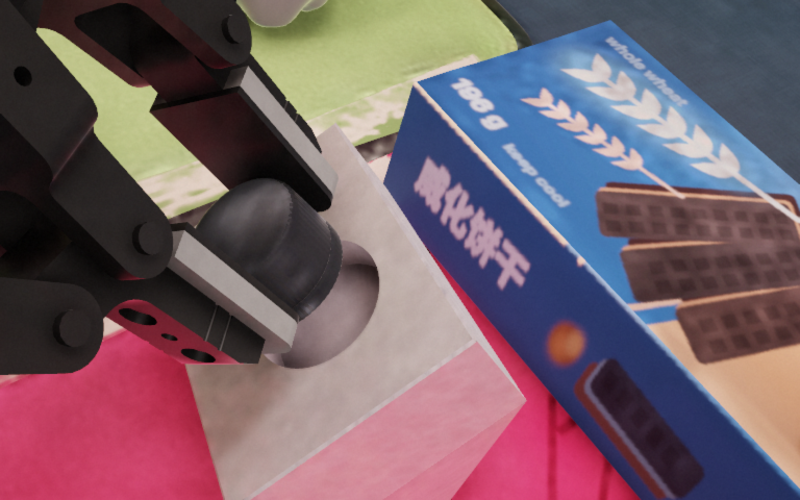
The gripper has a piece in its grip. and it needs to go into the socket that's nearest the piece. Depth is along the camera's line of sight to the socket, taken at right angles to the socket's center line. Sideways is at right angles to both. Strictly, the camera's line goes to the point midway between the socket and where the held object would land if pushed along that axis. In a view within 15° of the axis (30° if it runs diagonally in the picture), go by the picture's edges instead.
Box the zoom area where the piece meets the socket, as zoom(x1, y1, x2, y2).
zoom(160, 130, 450, 420)
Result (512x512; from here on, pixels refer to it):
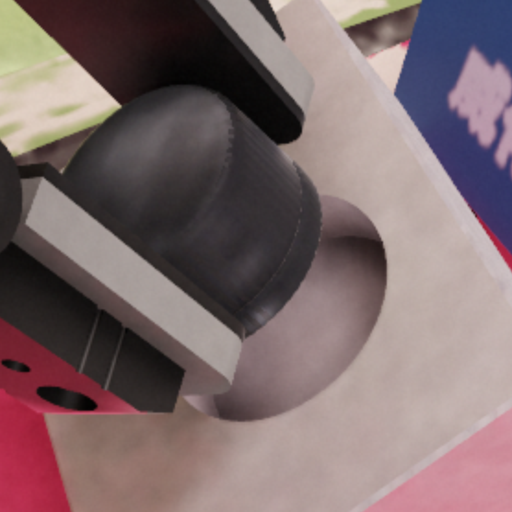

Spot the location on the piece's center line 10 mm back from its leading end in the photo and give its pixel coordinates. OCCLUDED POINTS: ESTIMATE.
(178, 215)

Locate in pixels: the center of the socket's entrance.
(272, 303)

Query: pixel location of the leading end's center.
(227, 256)

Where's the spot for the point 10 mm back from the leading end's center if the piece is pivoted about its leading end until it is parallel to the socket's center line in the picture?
(181, 214)

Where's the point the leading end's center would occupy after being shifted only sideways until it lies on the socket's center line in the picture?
(238, 271)

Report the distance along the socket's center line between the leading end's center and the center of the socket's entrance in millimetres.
8.1 mm

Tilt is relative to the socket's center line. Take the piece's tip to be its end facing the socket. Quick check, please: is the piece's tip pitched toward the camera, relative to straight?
Yes

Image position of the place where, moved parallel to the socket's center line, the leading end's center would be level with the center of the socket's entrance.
(261, 288)

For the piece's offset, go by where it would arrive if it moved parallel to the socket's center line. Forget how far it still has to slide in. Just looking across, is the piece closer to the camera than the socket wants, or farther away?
farther away

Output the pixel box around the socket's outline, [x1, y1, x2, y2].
[165, 193, 387, 421]

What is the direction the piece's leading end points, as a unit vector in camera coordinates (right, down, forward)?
[0.48, 0.51, 0.71]
